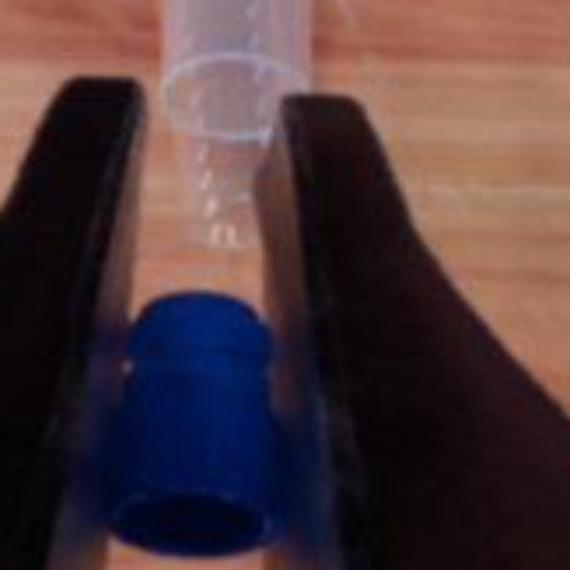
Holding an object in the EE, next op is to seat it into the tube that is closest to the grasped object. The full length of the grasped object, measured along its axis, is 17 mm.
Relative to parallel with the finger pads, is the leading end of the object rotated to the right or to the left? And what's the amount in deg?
0 degrees
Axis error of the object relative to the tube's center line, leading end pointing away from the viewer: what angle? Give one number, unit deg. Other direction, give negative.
1
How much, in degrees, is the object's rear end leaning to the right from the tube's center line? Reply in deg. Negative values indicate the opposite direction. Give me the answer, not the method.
1
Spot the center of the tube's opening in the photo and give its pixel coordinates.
(234, 99)
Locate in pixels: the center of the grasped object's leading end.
(199, 320)
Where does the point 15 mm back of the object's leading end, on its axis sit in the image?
(192, 504)
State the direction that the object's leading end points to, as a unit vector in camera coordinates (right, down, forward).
[0.07, -0.87, 0.49]
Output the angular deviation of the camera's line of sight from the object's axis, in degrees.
62 degrees
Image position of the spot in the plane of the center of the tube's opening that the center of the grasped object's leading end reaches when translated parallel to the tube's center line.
(210, 96)
